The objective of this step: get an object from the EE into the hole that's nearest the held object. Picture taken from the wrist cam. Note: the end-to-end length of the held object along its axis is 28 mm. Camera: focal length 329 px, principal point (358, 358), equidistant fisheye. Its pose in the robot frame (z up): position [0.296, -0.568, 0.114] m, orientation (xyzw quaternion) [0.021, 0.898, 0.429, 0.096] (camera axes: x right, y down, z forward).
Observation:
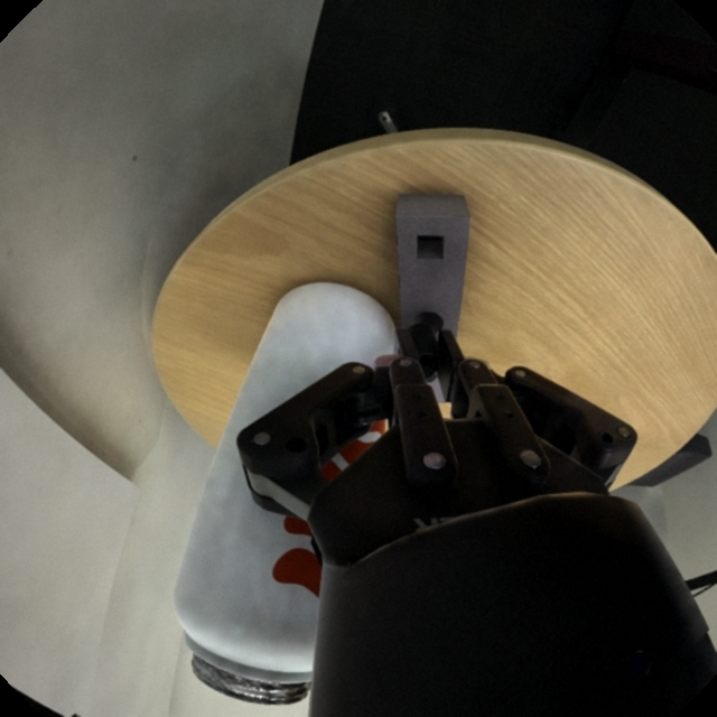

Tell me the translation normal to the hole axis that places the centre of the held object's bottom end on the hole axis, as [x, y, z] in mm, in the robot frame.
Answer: [-4.1, 1.4, 0.0]
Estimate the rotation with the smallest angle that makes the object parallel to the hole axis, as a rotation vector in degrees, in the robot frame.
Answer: [0, 7, 0]
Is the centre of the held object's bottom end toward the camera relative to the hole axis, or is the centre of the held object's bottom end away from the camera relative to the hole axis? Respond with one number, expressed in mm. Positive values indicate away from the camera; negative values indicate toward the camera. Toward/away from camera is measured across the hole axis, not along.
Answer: -1.4
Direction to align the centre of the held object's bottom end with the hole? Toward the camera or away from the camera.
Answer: Away
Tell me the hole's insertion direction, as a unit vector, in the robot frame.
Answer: [0.00, 0.00, -1.00]
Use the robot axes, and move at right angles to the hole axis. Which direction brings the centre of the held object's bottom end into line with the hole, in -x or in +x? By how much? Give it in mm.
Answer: 4.1 mm -x
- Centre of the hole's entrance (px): (427, 323)
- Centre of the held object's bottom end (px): (420, 332)
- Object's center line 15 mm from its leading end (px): (422, 353)
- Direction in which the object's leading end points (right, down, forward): [0.03, -0.77, 0.64]
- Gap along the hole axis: 8.8 mm
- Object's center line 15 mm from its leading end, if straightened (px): (419, 353)
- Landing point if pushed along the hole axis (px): (420, 321)
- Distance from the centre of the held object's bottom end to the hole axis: 4.4 mm
